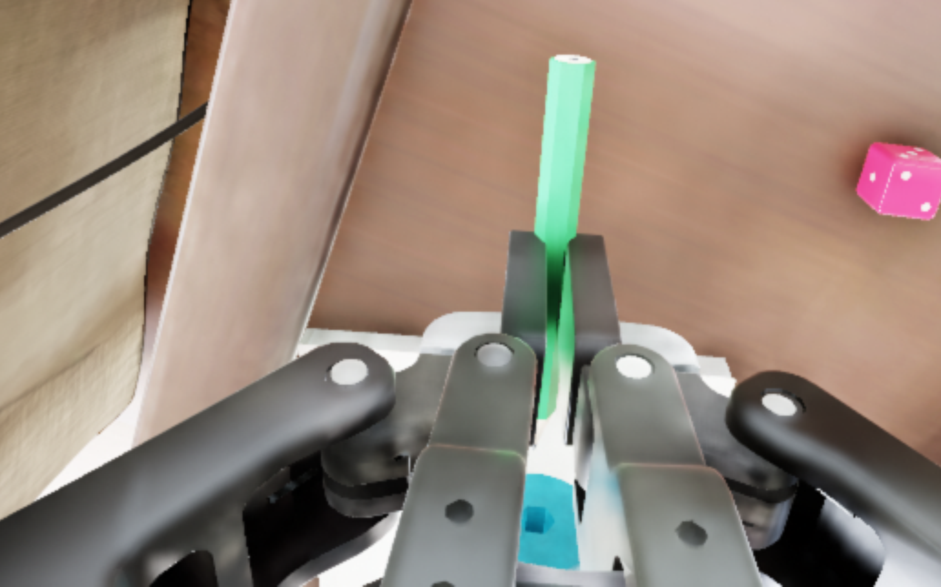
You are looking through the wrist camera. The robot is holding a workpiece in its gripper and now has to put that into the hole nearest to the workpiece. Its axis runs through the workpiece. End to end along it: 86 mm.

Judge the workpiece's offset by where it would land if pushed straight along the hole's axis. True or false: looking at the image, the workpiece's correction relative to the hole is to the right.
True
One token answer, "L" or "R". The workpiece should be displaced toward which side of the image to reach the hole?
R
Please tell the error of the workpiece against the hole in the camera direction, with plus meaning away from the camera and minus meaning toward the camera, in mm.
-3 mm
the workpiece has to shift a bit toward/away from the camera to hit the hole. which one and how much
away, 3 mm
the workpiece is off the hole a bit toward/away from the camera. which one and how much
toward, 3 mm
